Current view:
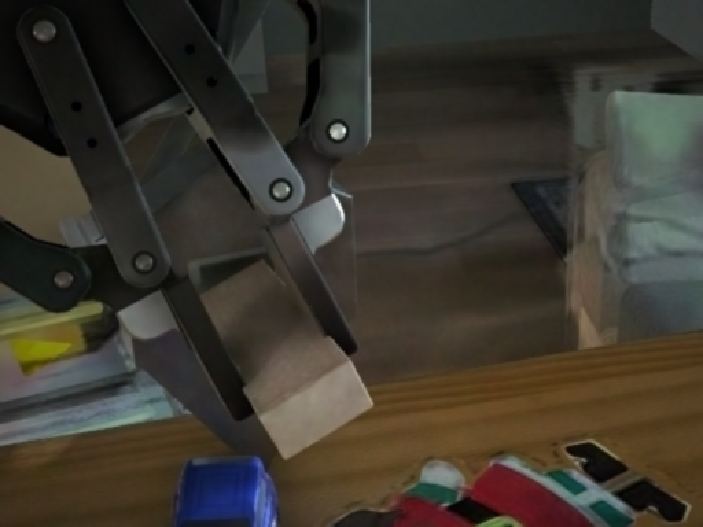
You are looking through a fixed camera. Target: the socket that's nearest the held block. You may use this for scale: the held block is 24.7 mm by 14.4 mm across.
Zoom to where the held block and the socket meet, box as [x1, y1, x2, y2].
[110, 217, 420, 527]
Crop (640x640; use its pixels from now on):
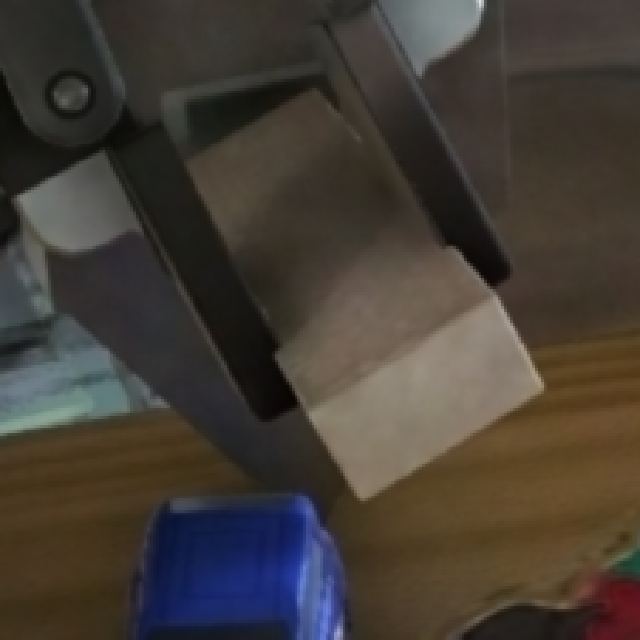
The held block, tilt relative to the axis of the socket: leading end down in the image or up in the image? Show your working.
Leading end at (260, 169)
50 mm back along its center line: (362, 310)
If it were straight, that would be at (379, 335)
The difference has a component of 27.4 px up in the image
At about 7.05 px/mm, that's 27.4 / 7.05 = 3.9 mm
Its tail end leans asin(3.9 / 50) = 4° that way, so its leading end points down in the image
Answer: down
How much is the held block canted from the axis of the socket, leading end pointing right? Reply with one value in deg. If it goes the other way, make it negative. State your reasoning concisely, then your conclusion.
Leading end at (260, 169)
50 mm back along its center line: (362, 310)
If it were straight, that would be at (379, 335)
The difference has a component of 15.4 px left
At about 7.82 px/mm, that's 15.4 / 7.82 = 2.0 mm
Its tail end leans asin(2.0 / 50) = 2° that way, so its leading end points right
Answer: +2
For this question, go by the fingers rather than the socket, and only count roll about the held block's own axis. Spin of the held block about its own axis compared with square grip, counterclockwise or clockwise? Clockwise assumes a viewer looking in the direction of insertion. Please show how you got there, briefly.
Across its leading end, its midline runs from (184, 213) to (335, 125)
Square in the fingers, that would run from (183, 211) to (336, 127)
So it's rolled about 2° counterclockwise
Answer: counterclockwise
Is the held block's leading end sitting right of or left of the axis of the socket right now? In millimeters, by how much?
5.6 mm left
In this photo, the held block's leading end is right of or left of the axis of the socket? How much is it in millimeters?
5.6 mm left
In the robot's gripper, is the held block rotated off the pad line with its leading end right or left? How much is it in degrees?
0°
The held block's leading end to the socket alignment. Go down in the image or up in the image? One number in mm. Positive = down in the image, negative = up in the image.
-0.7
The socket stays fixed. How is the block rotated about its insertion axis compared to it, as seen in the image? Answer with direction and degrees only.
counterclockwise 21 degrees
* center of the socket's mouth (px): (280, 134)
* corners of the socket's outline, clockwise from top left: (184, 100), (364, 63), (371, 166), (195, 205)
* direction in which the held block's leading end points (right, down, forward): [-0.34, -0.32, 0.88]
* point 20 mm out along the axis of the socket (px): (323, 191)
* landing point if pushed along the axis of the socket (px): (243, 144)
